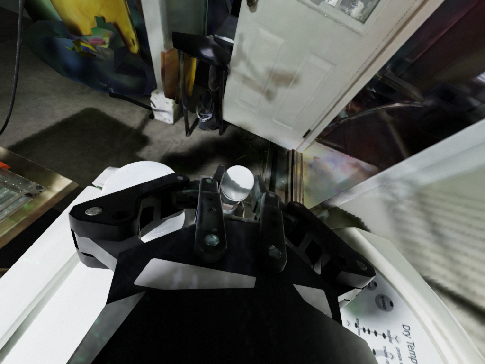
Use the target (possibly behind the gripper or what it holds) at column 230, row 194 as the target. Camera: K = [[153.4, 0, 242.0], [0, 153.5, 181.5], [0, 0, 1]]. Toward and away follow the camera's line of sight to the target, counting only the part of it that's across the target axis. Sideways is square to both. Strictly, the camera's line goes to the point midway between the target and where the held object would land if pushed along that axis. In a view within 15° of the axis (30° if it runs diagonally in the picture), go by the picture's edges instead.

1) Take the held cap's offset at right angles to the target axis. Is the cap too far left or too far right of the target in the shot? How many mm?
Right, 1.7 mm

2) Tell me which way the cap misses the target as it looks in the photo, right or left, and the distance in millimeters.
Right, 1.7 millimeters

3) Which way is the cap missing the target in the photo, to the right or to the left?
It's missing it to the right.

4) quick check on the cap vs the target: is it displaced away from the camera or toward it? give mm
away from the camera, 6.6 mm
